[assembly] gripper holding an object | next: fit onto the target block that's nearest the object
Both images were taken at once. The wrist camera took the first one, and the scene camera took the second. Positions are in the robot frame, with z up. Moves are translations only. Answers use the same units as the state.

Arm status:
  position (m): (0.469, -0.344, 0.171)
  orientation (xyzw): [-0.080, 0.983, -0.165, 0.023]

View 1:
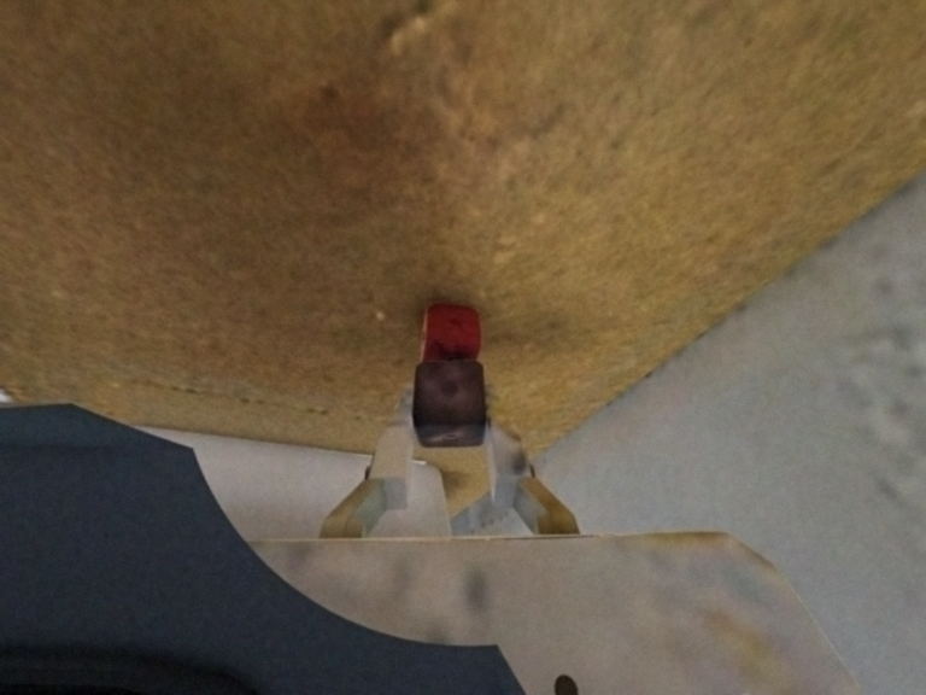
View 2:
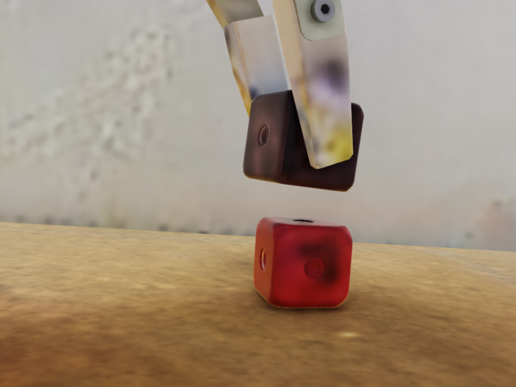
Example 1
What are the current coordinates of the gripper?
(0.469, -0.344, 0.171)
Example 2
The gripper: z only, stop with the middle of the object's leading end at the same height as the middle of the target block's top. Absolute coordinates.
(0.469, -0.344, 0.156)
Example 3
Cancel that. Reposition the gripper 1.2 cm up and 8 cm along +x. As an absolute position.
(0.549, -0.344, 0.183)
